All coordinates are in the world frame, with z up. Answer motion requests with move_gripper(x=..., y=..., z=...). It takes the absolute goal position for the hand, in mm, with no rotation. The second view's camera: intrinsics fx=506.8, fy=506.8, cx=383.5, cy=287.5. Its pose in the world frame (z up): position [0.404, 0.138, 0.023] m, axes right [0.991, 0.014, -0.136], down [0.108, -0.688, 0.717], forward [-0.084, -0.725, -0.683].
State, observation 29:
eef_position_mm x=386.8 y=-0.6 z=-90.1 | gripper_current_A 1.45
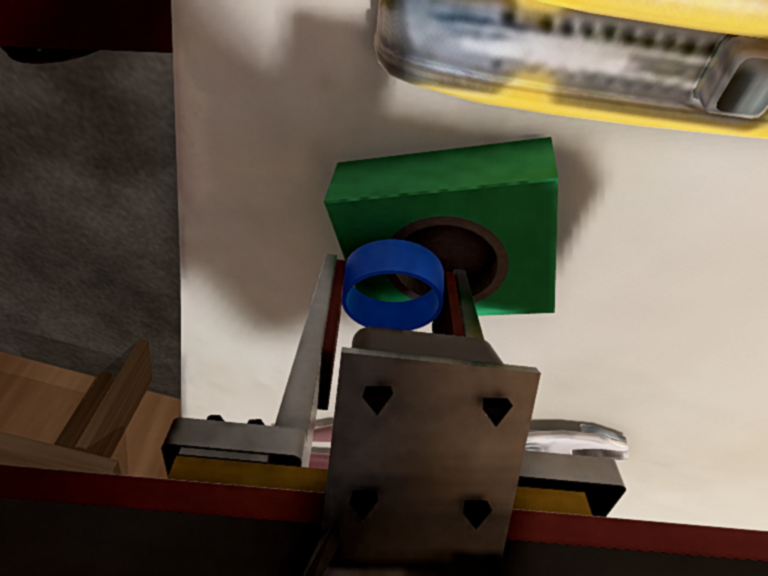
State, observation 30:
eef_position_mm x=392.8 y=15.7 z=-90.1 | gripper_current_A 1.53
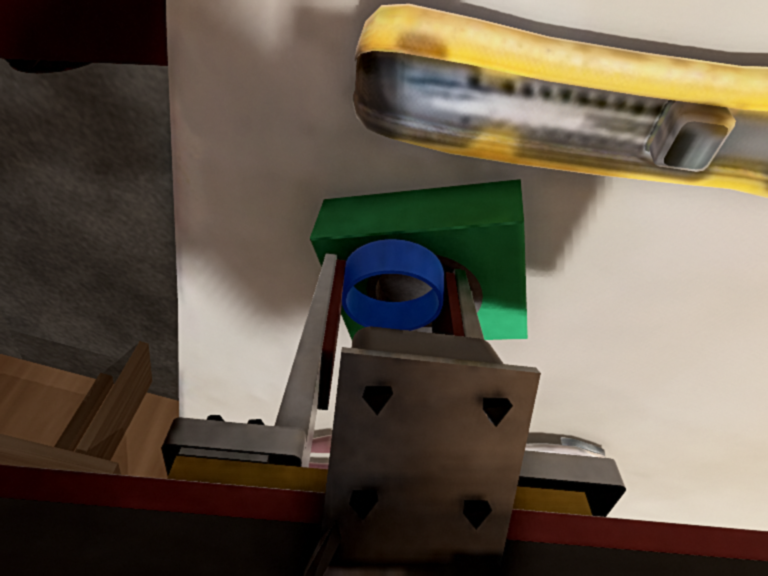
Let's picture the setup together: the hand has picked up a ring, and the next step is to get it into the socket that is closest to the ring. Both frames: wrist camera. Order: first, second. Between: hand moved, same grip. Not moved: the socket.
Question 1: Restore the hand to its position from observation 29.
move_gripper(x=386.8, y=-0.6, z=-90.1)
